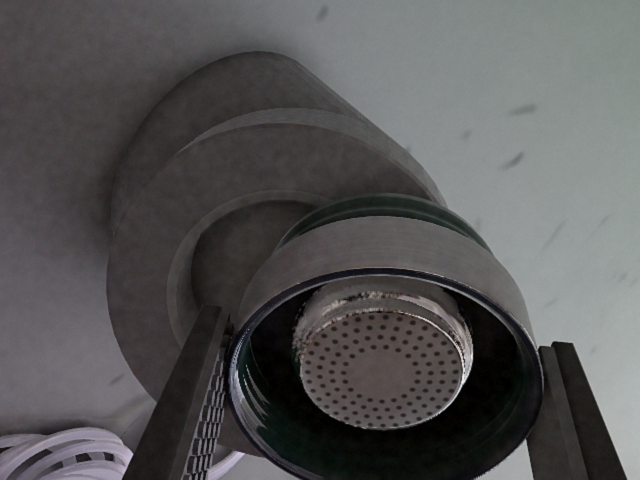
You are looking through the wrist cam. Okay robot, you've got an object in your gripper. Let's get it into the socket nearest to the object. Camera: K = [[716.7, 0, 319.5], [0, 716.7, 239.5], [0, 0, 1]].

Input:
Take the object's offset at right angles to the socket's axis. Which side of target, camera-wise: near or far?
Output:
Near.
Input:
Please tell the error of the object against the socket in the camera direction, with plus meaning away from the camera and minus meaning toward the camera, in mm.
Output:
-12 mm
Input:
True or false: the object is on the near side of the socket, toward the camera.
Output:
True
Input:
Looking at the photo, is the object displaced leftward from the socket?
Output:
No
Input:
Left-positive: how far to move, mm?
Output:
25 mm
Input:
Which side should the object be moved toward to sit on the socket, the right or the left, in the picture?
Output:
left
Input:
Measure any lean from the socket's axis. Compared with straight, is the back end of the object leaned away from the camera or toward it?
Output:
Away from the camera
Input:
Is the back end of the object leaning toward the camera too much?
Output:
No
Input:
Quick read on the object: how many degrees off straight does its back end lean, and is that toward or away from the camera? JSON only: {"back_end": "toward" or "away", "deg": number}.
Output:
{"back_end": "away", "deg": 14}
